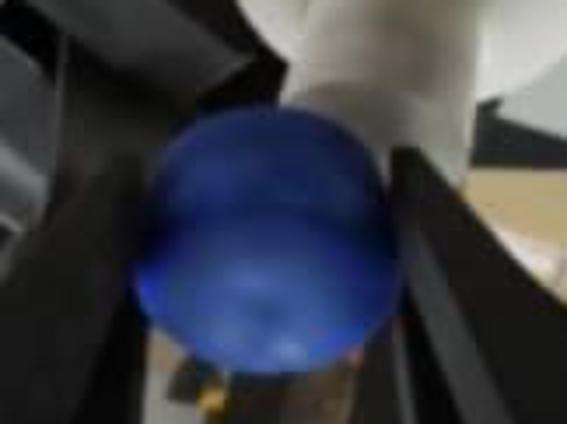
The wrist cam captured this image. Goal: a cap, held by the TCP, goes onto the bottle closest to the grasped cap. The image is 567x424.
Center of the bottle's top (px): (368, 151)
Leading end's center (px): (267, 207)
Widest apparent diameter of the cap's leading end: 240 px
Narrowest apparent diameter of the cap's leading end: 190 px
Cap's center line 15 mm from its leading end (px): (268, 292)
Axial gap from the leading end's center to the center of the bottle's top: 8.9 mm
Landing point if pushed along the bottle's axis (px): (285, 151)
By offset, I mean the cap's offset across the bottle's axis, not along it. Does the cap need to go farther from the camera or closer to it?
Closer to the camera, by 4.1 mm.
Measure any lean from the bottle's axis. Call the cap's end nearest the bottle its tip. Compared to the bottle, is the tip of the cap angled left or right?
Left.
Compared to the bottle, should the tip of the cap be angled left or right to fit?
Right.
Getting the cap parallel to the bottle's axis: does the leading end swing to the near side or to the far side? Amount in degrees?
Near side, 20 deg
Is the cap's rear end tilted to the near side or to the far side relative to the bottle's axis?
Near side
